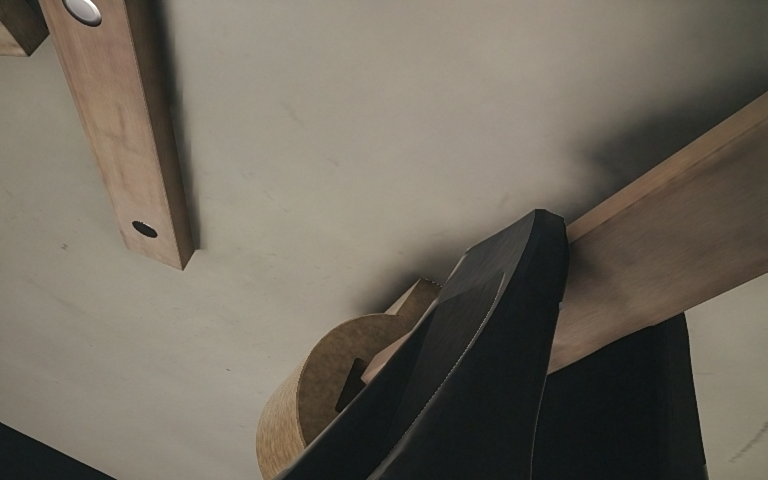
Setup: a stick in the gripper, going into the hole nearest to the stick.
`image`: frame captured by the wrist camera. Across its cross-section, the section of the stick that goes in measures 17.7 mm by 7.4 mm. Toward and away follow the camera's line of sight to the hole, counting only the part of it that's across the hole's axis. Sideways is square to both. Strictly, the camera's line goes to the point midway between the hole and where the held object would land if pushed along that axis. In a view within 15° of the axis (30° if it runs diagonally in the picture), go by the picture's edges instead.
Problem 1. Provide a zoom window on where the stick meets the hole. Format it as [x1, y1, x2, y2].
[250, 260, 470, 480]
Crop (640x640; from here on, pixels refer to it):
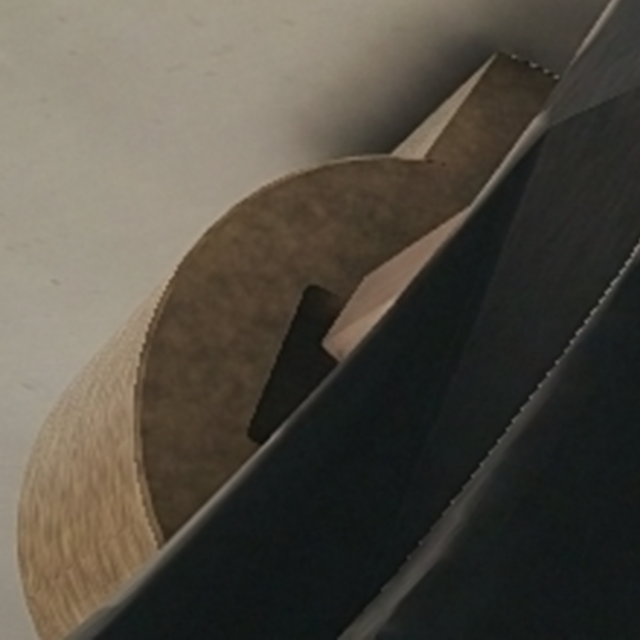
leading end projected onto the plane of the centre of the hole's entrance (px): [410, 402]

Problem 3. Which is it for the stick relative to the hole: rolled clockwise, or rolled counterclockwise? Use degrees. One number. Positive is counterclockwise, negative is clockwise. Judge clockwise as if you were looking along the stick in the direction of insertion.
-13.3

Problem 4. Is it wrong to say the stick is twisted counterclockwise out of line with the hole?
Yes
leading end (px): [431, 389]
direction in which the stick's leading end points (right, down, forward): [-0.50, 0.45, 0.74]
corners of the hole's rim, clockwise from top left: [308, 280], [579, 414], [527, 575], [243, 439]
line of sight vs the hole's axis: 23.3 deg

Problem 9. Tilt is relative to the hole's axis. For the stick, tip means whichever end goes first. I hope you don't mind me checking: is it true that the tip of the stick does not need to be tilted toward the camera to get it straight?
Yes

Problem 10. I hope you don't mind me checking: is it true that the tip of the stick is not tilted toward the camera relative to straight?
No
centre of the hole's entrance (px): [416, 426]

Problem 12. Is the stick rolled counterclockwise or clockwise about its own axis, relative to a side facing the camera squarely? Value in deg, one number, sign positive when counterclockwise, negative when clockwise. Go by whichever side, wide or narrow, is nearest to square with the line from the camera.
24.2
